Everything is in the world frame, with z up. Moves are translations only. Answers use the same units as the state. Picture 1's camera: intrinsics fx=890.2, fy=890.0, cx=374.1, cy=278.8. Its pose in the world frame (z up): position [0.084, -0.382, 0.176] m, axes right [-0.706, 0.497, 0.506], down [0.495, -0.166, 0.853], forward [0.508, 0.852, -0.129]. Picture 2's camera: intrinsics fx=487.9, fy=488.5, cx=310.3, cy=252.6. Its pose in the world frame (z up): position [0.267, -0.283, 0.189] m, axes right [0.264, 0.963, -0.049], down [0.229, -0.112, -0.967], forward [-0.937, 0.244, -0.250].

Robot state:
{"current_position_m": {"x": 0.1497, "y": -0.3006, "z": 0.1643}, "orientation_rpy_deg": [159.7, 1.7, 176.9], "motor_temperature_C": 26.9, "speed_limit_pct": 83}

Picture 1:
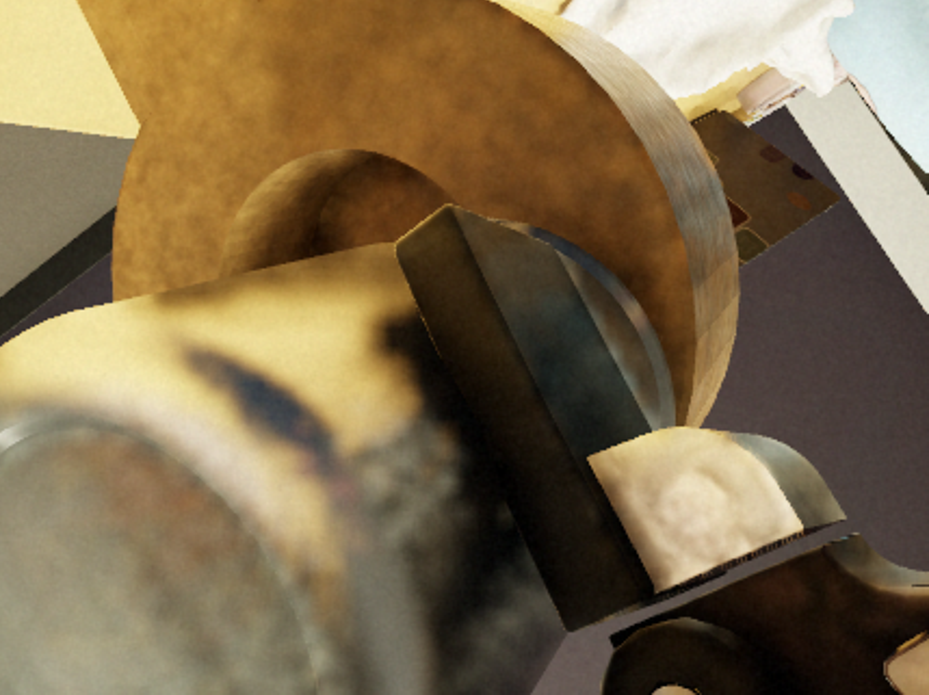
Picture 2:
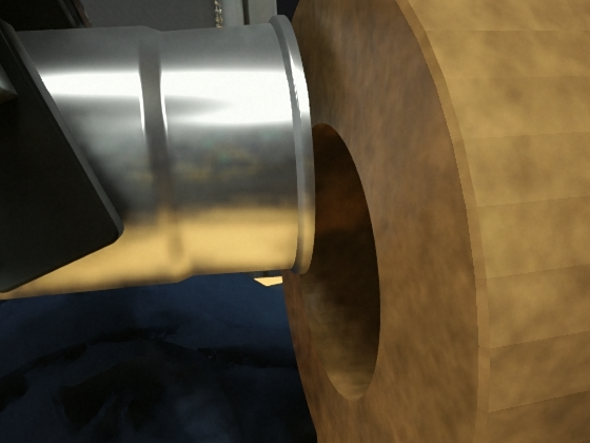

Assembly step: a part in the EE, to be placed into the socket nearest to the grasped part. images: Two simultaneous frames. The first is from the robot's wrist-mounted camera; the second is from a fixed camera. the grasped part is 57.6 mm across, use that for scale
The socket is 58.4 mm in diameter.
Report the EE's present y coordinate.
-0.3006
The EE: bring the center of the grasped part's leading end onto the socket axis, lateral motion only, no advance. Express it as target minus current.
{"x": 0.0163, "y": 0.0000, "z": -0.0232}
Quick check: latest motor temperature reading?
26.9 C
